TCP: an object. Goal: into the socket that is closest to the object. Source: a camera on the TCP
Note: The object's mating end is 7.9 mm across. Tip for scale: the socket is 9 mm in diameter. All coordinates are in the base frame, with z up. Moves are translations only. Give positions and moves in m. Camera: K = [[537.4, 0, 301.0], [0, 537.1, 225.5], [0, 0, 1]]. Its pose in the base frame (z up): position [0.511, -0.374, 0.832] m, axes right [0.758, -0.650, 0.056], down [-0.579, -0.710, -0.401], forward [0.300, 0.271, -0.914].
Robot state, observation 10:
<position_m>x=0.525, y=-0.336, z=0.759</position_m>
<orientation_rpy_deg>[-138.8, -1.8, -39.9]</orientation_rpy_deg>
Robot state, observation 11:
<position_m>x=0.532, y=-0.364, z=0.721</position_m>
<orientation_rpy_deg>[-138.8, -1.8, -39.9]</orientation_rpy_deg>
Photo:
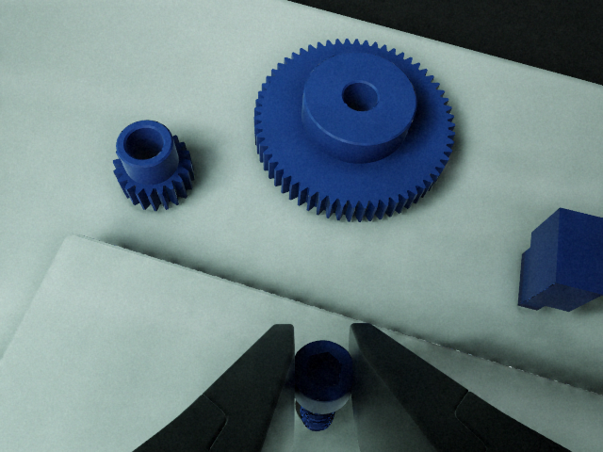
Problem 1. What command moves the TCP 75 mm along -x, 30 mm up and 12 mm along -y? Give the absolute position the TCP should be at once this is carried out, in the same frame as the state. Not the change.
x=0.457, y=-0.376, z=0.751

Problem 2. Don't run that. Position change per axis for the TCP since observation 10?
x=0.007, y=-0.028, z=-0.038

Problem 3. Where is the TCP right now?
x=0.532, y=-0.364, z=0.721
